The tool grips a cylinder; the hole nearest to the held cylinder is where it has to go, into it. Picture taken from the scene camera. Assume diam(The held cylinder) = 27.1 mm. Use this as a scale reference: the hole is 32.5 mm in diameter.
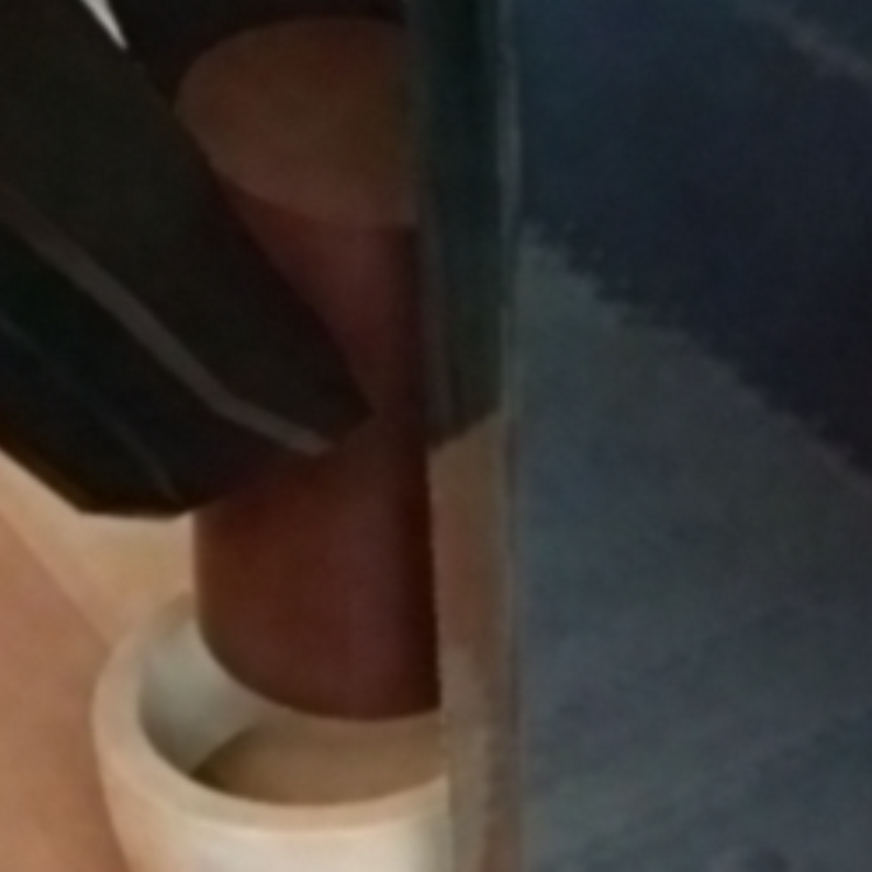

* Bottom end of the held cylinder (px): (359, 612)
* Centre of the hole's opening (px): (335, 679)
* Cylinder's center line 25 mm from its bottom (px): (367, 391)
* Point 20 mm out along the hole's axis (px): (306, 495)
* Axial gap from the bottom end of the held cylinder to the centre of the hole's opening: 5.9 mm
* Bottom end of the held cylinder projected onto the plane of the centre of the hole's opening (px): (367, 663)
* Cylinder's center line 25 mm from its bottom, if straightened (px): (324, 369)
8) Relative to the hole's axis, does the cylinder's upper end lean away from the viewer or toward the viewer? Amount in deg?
7.7° toward
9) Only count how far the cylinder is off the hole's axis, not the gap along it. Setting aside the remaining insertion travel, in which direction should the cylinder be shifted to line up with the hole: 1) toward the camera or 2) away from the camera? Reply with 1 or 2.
1
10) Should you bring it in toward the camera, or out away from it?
In toward the camera
